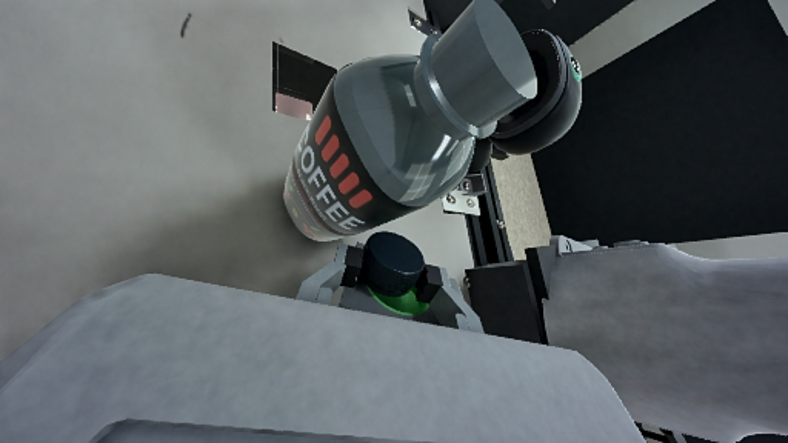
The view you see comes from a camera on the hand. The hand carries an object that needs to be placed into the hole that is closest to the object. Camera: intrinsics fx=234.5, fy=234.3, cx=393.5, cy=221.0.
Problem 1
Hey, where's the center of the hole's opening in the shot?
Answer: [398, 285]

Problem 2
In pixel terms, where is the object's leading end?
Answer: [385, 272]

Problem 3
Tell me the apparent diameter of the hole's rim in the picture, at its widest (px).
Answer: 68

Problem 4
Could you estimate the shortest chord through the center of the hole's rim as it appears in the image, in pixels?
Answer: 41

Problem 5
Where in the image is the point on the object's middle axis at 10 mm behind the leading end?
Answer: [391, 260]

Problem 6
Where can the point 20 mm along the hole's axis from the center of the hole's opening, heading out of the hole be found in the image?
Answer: [411, 262]

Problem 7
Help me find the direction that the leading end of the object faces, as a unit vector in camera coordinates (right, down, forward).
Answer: [-0.39, 0.79, 0.47]

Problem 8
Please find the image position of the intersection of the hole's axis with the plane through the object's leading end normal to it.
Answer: [400, 280]

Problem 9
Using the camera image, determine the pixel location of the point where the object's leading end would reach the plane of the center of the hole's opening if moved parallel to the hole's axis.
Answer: [382, 276]

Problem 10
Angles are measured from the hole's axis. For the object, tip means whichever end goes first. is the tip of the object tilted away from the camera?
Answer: yes

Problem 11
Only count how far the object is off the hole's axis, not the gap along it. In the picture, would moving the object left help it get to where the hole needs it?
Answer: No
